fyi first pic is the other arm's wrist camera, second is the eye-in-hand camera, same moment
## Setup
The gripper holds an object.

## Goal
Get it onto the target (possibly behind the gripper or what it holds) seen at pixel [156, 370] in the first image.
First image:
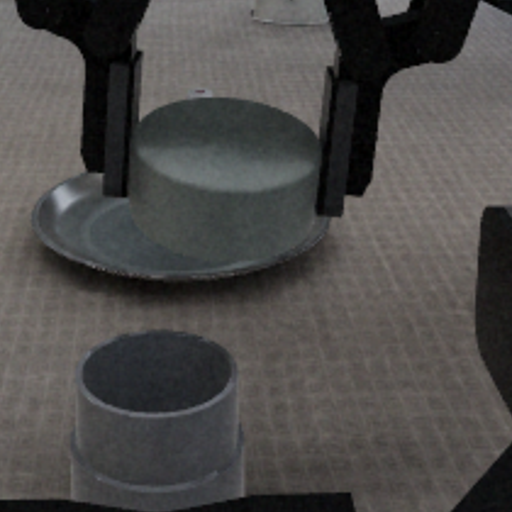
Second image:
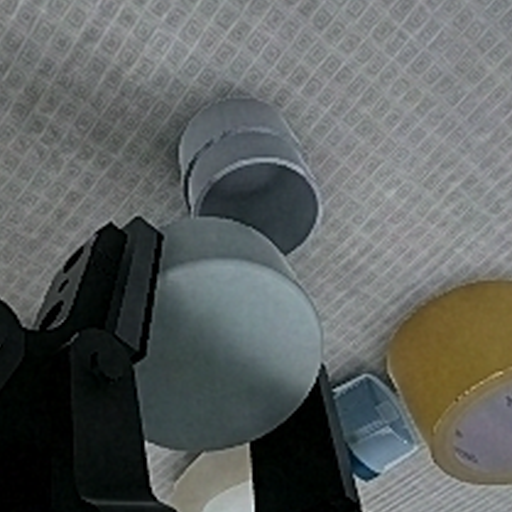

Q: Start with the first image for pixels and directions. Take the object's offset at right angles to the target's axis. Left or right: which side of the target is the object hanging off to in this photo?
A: right
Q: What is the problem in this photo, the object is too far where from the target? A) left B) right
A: B
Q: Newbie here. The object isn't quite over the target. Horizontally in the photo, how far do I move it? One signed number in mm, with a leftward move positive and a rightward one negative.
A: +18 mm
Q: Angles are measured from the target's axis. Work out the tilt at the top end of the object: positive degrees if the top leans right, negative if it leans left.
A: +4°
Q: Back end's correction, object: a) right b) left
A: b
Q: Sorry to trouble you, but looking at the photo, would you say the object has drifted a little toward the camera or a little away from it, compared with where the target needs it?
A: away
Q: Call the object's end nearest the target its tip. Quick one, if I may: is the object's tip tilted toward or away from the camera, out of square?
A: Away
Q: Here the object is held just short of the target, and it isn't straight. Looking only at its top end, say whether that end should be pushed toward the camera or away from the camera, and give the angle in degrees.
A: Away from the camera, 10°
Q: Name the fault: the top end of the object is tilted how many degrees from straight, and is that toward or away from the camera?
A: 10 degrees toward the camera
